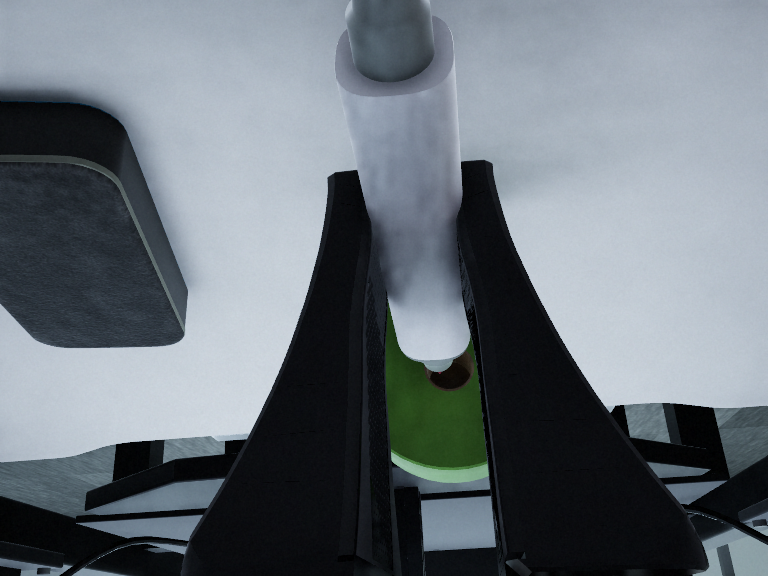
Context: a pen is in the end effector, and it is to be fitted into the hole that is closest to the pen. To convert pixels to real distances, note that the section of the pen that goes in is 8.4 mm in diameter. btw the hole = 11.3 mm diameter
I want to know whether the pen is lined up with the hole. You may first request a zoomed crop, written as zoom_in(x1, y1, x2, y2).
zoom_in(390, 290, 520, 420)
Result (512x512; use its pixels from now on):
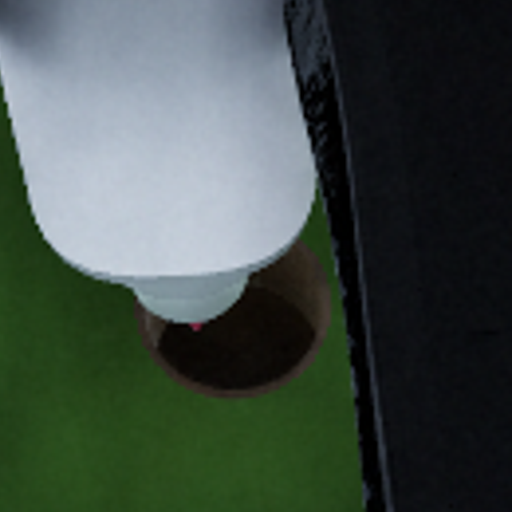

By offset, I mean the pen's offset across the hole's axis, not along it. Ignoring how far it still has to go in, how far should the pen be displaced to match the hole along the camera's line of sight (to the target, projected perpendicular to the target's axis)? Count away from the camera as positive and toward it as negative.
+1.6 mm

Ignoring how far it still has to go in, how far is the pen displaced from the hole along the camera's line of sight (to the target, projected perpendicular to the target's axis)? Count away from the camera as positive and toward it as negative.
-1.6 mm

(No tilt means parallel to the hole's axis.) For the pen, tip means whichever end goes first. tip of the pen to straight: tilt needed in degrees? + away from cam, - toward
+7°

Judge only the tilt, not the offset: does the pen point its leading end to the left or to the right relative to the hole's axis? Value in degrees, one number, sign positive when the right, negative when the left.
0
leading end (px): (197, 325)
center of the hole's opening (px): (232, 305)
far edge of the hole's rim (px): (222, 222)
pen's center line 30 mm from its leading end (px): (163, 89)
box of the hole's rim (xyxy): [144, 221, 321, 390]
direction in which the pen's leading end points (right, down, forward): [0.12, 0.52, 0.84]
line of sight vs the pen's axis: 26°
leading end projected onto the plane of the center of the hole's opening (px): (198, 333)
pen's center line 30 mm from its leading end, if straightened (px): (173, 150)
